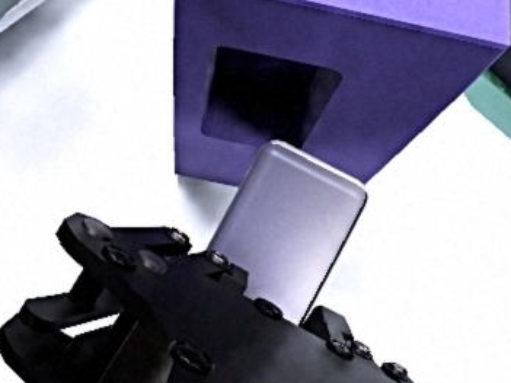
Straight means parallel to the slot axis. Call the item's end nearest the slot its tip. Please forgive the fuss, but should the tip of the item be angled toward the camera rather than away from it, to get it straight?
No

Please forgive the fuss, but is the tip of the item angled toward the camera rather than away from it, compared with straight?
Yes

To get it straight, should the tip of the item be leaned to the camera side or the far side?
Lean it 14° to the far side.

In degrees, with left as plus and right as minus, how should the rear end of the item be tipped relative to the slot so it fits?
-18°

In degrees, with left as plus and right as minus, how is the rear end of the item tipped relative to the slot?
+18°

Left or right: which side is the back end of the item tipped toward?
Left

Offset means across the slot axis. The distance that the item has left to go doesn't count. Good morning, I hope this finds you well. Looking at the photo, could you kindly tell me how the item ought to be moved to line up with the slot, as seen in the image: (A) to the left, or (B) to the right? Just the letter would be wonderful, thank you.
A

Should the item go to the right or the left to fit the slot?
It should go to the left.
